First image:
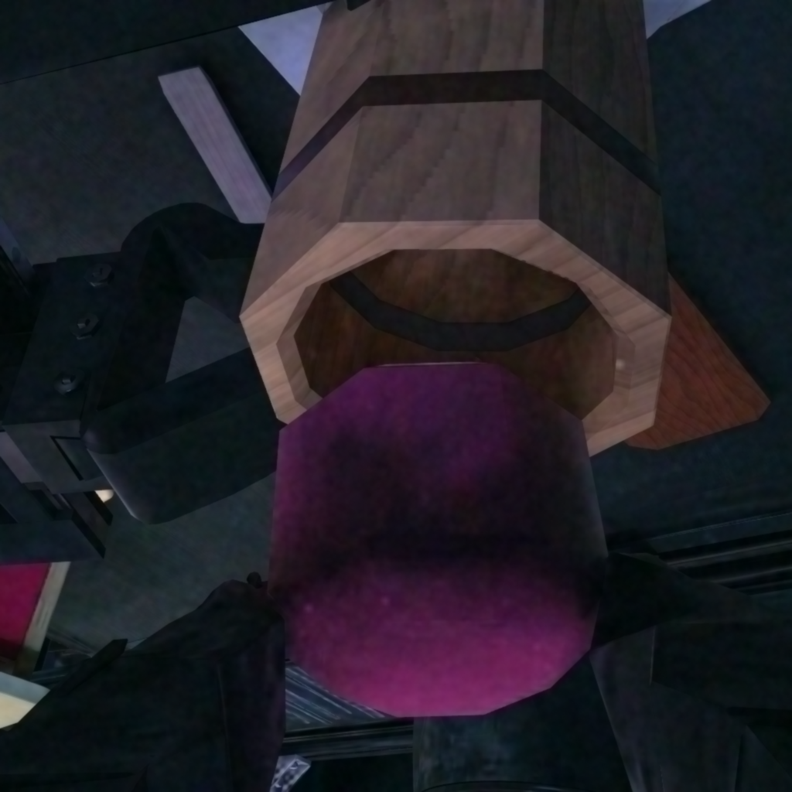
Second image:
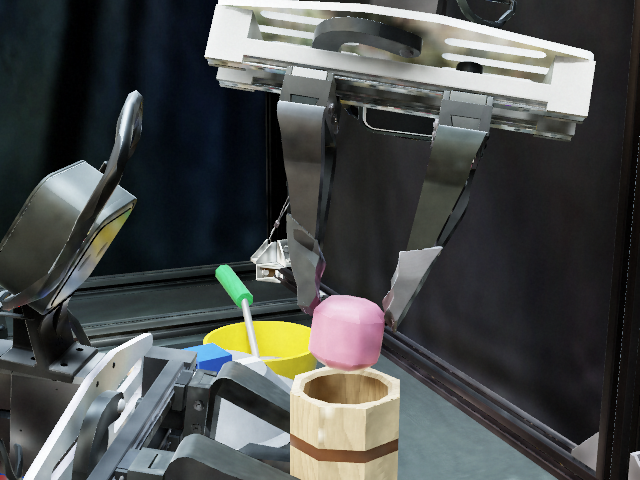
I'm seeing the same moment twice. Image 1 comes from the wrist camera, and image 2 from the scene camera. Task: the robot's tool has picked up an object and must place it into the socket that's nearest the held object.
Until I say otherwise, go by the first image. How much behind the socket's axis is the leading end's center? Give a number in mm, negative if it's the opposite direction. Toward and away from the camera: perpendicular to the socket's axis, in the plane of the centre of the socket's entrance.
-2.1
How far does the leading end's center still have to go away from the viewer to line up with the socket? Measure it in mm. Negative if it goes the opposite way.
+2.1
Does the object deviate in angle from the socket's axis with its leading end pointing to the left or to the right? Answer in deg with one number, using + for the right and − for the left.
-7
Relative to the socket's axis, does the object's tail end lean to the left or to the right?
Right
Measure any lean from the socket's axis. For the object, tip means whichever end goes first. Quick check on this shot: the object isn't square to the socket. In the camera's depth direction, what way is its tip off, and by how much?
Away from the camera, 5°
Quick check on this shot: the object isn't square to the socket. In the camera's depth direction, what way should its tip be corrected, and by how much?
Toward the camera, 5°
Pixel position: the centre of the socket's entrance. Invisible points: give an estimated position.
(454, 372)
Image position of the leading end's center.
(428, 425)
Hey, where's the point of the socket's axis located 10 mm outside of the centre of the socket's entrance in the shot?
(446, 453)
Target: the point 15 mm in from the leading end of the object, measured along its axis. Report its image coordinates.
(436, 561)
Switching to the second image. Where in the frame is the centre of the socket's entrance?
(346, 385)
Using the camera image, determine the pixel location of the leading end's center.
(342, 363)
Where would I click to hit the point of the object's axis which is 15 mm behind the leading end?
(348, 326)
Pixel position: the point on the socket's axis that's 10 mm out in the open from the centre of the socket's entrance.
(346, 361)
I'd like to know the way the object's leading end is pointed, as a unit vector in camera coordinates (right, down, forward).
[-0.15, 0.97, 0.18]
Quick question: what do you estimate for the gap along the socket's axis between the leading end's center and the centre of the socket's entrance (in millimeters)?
8.5 mm
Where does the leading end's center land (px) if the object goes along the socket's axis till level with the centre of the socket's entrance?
(342, 383)
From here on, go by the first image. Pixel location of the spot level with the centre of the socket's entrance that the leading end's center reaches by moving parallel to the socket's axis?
(436, 357)
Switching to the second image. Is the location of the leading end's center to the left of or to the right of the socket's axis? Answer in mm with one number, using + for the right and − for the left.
-1.6
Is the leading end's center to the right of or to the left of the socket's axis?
Left
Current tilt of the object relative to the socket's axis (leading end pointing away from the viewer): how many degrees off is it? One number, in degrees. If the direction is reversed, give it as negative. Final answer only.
-3
